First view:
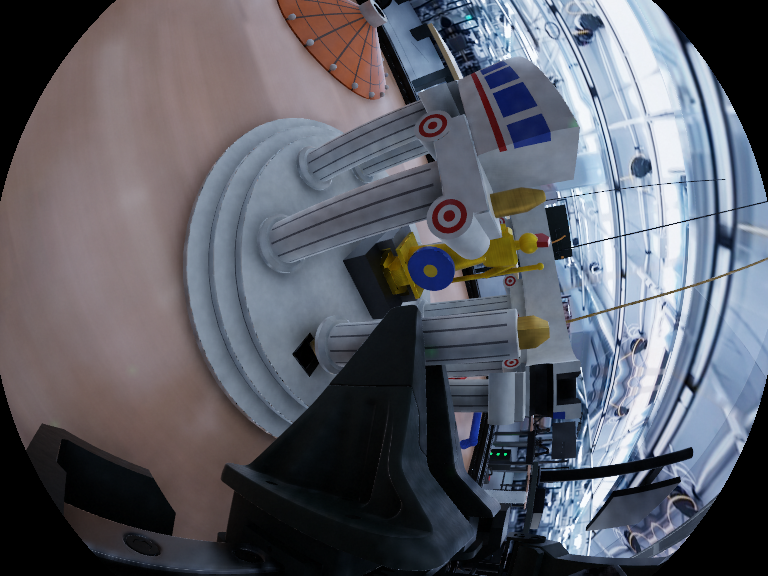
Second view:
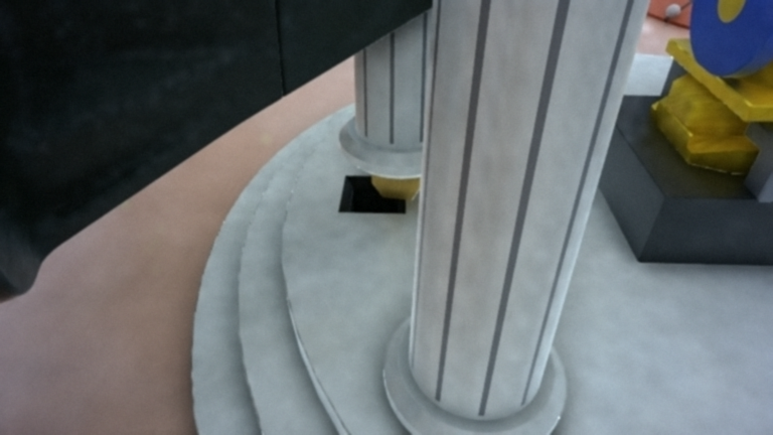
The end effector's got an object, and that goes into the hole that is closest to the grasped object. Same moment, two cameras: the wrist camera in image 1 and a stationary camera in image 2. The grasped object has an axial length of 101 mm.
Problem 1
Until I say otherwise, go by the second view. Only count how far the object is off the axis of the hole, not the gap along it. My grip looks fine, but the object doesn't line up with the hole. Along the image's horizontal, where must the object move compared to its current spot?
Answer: To the left of it.
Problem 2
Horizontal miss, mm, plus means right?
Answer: 6 mm
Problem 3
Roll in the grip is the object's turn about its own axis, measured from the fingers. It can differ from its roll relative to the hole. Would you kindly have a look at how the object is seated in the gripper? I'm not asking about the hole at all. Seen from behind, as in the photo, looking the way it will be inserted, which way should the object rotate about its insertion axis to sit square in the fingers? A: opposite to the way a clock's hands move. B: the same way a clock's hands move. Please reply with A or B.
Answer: A
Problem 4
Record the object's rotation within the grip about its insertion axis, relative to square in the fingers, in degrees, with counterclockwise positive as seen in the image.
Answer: -29°
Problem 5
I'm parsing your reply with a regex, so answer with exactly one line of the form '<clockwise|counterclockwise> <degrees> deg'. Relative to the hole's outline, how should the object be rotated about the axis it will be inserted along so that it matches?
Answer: counterclockwise 9 deg
